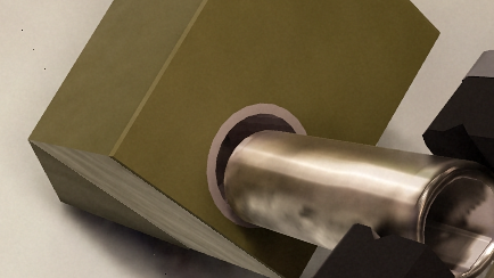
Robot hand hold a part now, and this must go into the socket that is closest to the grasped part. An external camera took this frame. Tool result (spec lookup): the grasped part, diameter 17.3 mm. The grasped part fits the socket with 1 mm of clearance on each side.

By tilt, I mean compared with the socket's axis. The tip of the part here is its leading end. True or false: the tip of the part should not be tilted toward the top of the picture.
True

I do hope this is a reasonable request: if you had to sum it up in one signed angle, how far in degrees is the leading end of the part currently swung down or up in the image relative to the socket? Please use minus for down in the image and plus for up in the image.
+2°

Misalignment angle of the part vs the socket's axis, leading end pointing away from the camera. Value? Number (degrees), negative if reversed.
-1
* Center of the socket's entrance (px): [261, 166]
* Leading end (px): [262, 177]
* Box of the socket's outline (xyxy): [215, 113, 304, 218]
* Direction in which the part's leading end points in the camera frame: [-0.48, -0.22, 0.85]
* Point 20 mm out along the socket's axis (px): [326, 177]
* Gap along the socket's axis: 2 mm
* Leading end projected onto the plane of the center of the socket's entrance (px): [257, 176]
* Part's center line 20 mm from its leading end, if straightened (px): [328, 189]
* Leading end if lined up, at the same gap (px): [266, 167]
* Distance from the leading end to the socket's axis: 2 mm
